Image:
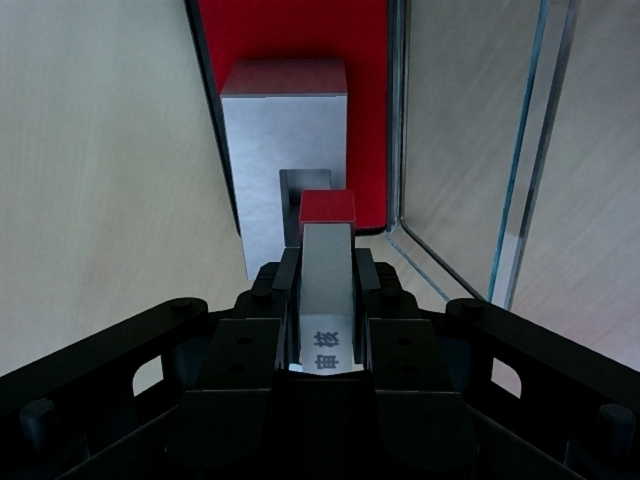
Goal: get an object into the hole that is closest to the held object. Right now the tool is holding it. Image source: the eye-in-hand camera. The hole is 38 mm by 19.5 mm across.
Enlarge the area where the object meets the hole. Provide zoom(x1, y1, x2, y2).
zoom(150, 10, 500, 360)
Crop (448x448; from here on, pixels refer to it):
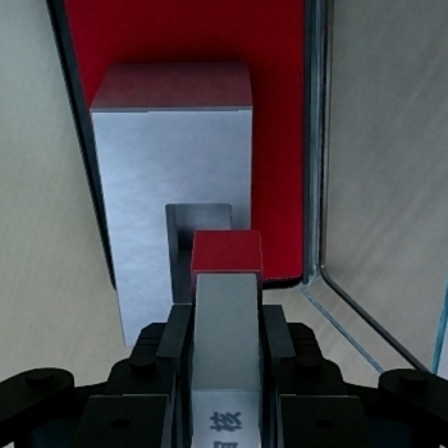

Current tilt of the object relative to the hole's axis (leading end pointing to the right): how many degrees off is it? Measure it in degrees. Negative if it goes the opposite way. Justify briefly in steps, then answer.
Leading end at (227, 284)
50 mm back along its center line: (226, 403)
If it were straight, that would be at (229, 413)
The difference has a component of 2.9 px to the left
At about 4.34 px/mm, that's 2.9 / 4.34 = 0.7 mm
Its tail end leans asin(0.7 / 50) = 1° that way, so its leading end points to the right
=> +1

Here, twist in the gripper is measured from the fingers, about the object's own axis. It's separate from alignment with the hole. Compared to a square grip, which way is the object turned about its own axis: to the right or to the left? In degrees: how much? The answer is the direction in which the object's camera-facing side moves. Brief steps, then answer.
Across its leading end, its midline runs from (196, 284) to (258, 284)
Square in the fingers, that would run from (196, 284) to (258, 284)
So it's rolled about 0°
=> 0 degrees

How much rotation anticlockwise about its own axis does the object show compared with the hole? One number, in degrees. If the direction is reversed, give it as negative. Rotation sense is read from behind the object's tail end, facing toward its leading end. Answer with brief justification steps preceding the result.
Across its leading end, its midline runs from (196, 284) to (258, 284)
Matched to the hole, that would run from (196, 284) to (258, 284)
So it's rolled about 0°
=> 0

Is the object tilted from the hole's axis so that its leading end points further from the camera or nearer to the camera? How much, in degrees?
further, 4 degrees

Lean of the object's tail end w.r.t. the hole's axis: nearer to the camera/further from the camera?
nearer
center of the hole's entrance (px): (200, 256)
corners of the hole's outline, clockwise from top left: (164, 203), (230, 203), (231, 303), (172, 304)
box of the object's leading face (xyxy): [194, 229, 260, 334]
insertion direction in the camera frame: [0.01, -0.61, 0.79]
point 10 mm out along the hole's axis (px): (199, 275)
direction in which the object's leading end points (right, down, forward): [0.02, -0.55, 0.83]

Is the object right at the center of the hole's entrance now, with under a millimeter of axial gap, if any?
no
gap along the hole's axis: 14.2 mm
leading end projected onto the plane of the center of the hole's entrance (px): (227, 257)
